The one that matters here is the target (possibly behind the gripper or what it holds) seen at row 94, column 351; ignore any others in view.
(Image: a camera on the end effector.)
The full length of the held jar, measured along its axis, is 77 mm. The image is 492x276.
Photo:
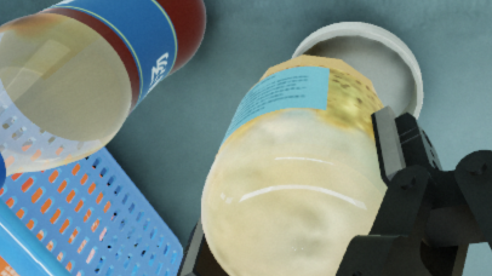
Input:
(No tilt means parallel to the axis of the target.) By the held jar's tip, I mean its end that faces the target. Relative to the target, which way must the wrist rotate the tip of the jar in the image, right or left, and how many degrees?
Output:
Right, 5 degrees

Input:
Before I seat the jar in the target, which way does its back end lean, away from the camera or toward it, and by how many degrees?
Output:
Toward the camera, by 4 degrees.

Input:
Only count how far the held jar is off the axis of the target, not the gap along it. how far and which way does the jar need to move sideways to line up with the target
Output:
15 mm right
